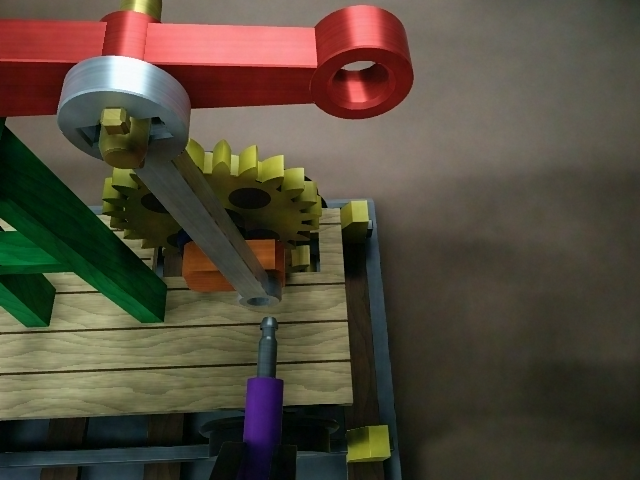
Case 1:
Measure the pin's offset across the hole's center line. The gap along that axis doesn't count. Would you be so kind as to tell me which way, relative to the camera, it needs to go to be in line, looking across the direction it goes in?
Away from the camera
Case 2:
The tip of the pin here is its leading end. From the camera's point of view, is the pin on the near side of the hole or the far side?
The near side.
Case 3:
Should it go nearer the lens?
No
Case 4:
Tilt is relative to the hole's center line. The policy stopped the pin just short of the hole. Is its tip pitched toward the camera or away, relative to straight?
Its tip is pitched toward the camera.
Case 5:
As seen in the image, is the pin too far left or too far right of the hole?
Too far right
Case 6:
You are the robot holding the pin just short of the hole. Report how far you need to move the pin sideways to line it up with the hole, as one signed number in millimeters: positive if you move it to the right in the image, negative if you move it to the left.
-3 mm
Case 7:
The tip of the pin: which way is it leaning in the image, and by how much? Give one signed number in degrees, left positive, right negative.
-3.5°
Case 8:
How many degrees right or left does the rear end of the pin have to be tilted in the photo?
3.5° right.
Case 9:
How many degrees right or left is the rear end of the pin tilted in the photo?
3.5° left.
